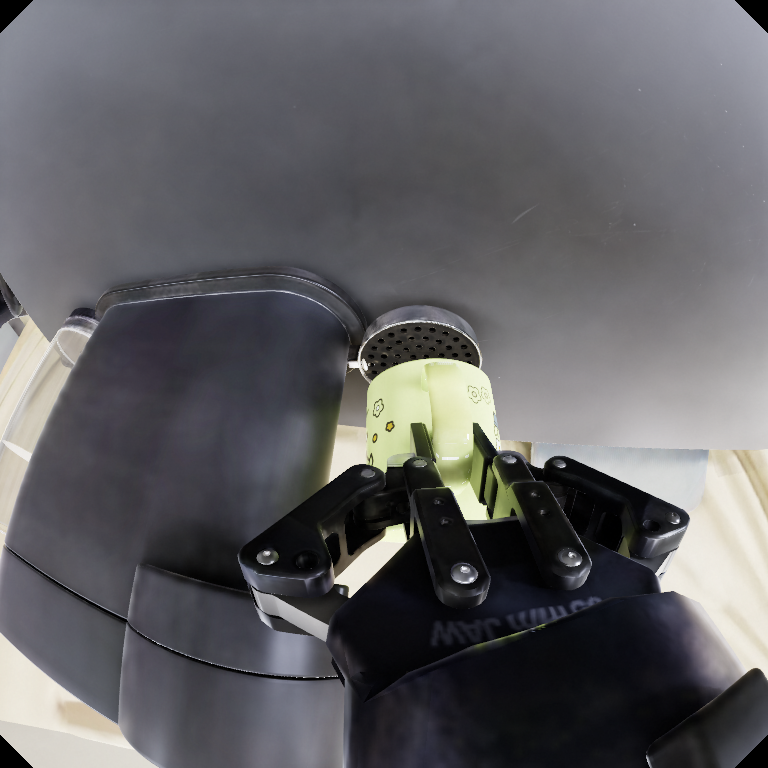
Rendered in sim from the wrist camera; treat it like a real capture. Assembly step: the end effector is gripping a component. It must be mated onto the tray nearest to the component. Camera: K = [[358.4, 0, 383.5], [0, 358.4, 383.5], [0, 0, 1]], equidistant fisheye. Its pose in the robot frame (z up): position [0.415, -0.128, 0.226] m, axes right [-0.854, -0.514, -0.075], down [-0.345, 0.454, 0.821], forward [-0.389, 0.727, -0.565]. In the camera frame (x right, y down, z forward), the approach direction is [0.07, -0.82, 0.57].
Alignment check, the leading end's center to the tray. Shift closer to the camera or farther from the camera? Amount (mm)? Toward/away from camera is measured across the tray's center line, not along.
0.9 mm farther
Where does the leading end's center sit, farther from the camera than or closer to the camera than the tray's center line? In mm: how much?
0.9 mm closer
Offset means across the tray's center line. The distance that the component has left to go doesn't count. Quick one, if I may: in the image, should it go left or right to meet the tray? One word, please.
left
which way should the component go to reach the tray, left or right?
left
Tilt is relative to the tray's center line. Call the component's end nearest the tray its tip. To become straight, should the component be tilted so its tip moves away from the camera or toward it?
It should be tilted so its tip moves away from the camera.
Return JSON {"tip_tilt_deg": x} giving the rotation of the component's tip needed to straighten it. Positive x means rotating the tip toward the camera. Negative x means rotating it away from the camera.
{"tip_tilt_deg": -4}
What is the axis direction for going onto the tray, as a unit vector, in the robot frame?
[0.00, 0.00, -1.00]
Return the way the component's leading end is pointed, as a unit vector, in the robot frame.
[0.10, -0.02, -0.99]
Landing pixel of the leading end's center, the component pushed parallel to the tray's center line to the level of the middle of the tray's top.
x=429, y=364
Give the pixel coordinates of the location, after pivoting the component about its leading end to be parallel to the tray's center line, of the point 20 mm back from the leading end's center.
x=428, y=417
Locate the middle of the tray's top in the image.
x=414, y=365
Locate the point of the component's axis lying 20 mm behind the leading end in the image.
x=430, y=419
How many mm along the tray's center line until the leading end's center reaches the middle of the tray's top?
23.4 mm
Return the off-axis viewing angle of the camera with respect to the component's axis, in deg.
61
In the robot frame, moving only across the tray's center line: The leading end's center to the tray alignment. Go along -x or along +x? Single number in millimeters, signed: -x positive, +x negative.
-7.9
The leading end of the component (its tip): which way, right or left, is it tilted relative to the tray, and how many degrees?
Left, 4°
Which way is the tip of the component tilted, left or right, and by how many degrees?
Left, 4 degrees
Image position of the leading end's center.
x=429, y=392
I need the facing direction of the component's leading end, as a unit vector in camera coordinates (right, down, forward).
[0.00, -0.86, 0.51]
